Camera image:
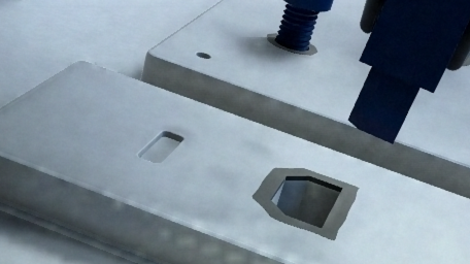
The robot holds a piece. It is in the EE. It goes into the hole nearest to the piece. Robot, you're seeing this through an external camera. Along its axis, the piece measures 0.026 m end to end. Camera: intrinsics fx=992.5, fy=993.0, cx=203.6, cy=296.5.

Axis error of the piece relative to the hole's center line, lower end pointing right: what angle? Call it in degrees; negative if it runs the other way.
-5.1
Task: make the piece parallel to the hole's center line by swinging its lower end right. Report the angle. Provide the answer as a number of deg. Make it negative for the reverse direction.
5.1
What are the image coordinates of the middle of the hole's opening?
(306, 198)
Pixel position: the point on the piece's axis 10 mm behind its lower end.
(401, 62)
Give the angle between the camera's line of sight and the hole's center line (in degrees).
65.5
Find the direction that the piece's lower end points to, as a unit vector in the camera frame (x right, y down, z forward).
[-0.32, 0.79, 0.52]
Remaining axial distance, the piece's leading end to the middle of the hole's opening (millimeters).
17.1 mm
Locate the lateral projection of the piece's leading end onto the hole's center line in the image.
(337, 106)
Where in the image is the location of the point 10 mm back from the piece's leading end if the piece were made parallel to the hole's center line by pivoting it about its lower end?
(396, 60)
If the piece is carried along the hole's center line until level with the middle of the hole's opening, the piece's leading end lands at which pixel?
(343, 209)
